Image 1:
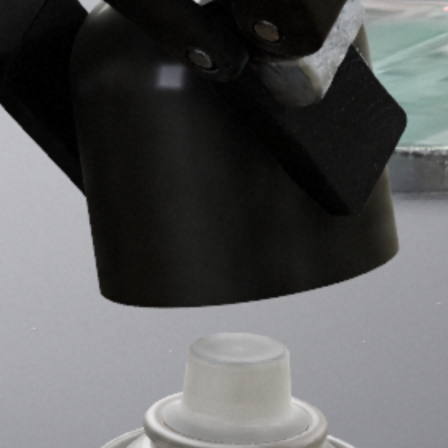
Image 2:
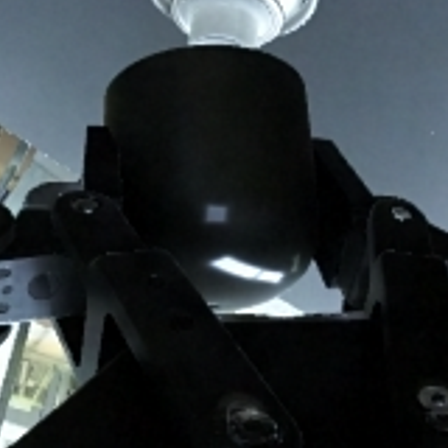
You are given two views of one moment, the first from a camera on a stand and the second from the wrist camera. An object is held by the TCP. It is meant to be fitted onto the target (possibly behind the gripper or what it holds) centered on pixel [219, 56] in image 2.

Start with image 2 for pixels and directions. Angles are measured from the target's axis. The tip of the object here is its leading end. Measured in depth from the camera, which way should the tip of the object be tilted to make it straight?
Toward the camera

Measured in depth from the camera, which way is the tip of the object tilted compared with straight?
Away from the camera

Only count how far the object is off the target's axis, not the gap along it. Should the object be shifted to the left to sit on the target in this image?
No

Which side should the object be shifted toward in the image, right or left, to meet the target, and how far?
Right, 1.6 mm

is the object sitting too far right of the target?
no

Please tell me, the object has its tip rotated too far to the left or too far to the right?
Too far to the left.

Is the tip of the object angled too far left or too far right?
Too far left

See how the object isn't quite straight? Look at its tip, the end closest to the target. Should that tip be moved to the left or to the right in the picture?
Right
